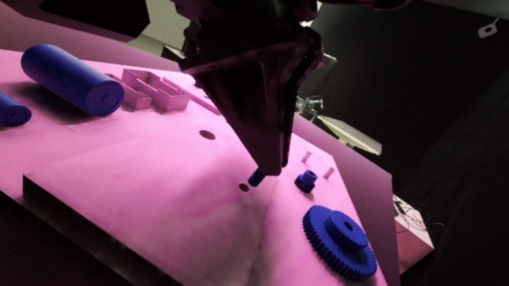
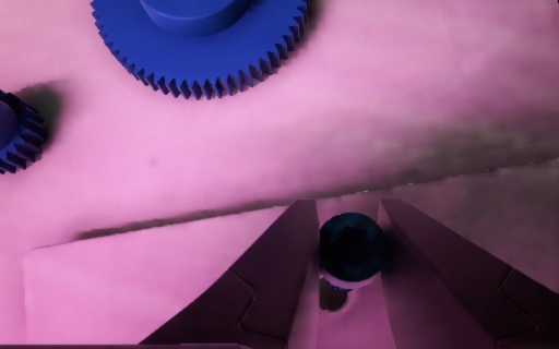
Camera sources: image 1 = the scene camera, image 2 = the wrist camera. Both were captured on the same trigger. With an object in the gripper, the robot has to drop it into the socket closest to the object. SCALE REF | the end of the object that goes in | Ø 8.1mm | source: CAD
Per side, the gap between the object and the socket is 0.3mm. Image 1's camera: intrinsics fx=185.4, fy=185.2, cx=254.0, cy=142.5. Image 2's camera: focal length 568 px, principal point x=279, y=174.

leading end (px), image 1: x=252, y=182
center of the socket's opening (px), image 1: x=244, y=187
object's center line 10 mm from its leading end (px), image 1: x=260, y=173
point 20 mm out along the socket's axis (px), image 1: x=256, y=167
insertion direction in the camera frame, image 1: [-0.46, 0.81, 0.36]
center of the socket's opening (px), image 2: x=331, y=292
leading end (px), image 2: x=342, y=274
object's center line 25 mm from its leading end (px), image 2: x=350, y=249
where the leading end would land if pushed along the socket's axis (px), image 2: x=341, y=275
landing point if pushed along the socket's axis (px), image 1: x=246, y=192

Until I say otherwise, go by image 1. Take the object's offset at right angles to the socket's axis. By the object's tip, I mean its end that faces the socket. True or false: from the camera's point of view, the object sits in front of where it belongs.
True

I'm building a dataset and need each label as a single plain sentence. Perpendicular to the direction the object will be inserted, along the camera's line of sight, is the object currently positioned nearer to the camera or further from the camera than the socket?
It is positioned nearer to the camera.

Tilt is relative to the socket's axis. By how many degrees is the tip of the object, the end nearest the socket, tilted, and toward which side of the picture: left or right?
7° to the left

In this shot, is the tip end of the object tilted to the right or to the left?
It's tilted to the left.

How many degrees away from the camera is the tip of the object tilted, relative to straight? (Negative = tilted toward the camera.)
2°

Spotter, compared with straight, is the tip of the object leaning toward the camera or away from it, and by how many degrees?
Away from the camera, 2°
